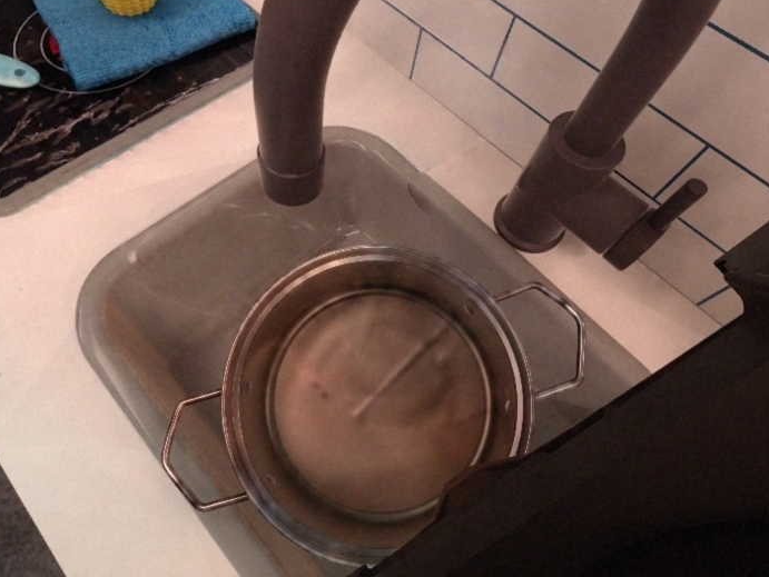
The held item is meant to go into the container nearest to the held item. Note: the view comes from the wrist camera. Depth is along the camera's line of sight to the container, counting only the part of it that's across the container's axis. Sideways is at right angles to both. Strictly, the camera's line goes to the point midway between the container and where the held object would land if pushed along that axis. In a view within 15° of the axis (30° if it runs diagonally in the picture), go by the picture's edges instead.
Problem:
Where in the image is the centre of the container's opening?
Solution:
[376, 359]

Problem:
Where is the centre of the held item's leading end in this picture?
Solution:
[377, 397]

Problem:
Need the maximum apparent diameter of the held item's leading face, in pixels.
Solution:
236

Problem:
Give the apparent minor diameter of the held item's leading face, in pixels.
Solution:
226

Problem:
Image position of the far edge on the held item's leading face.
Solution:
[419, 296]

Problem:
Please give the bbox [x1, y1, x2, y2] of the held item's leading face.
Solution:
[266, 288, 493, 523]

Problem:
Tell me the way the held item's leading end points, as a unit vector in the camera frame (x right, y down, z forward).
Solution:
[0.11, 0.32, 0.94]

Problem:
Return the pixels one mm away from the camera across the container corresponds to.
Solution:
2.2

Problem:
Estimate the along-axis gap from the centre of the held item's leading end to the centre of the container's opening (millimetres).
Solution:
22.2

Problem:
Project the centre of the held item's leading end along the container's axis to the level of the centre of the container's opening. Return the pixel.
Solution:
[371, 409]

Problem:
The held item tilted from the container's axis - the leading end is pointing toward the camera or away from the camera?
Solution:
Away

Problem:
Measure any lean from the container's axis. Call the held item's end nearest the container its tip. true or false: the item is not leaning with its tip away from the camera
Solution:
false

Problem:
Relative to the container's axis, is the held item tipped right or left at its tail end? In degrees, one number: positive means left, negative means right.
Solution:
5

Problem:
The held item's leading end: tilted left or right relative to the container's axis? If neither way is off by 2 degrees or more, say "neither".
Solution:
Right

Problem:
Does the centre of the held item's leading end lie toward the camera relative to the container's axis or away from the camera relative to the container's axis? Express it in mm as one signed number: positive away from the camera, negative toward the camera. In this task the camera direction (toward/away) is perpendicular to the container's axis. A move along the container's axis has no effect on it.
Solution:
-20.8
